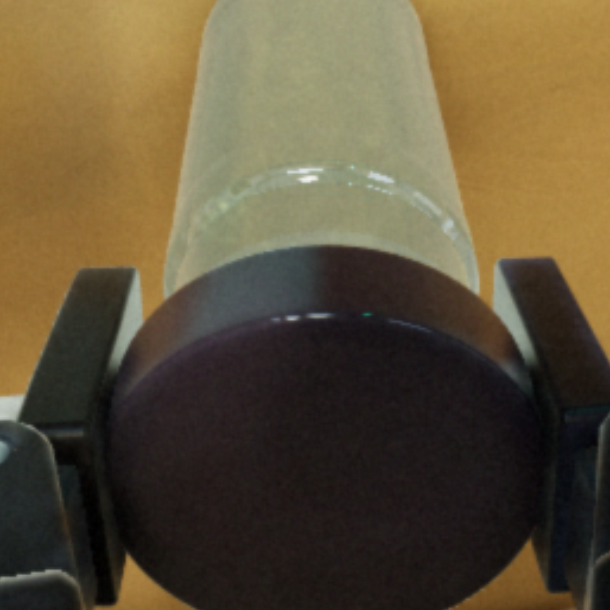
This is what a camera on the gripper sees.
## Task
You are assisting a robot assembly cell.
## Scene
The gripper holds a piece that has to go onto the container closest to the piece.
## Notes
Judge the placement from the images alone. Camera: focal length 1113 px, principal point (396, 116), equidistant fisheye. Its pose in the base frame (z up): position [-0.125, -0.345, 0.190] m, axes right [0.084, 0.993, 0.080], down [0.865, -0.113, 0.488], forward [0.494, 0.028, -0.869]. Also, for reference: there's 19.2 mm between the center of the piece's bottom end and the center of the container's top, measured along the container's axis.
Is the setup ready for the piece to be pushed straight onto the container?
No. Swing the piece's tail end 5.3° farther from the camera, pivoting on its leading end. Shift the piece 8.0 mm farther from the camera. Then slide it straight on.
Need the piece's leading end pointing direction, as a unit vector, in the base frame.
[0.09, -0.01, -1.00]
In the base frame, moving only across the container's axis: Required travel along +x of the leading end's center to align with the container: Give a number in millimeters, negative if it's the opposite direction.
+8.0
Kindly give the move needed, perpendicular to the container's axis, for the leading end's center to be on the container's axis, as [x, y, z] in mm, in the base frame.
[8.0, -0.3, 0.0]
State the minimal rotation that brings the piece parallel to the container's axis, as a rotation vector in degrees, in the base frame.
[0, 5, 0]
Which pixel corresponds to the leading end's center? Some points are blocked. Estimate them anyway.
(323, 422)
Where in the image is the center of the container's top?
(324, 358)
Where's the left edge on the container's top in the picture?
(167, 362)
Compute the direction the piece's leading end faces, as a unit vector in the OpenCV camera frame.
[-0.08, -0.41, 0.91]
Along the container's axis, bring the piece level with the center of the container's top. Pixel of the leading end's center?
(318, 308)
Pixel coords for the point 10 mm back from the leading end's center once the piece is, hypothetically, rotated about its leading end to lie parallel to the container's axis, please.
(326, 493)
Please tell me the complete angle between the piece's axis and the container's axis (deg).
5.3
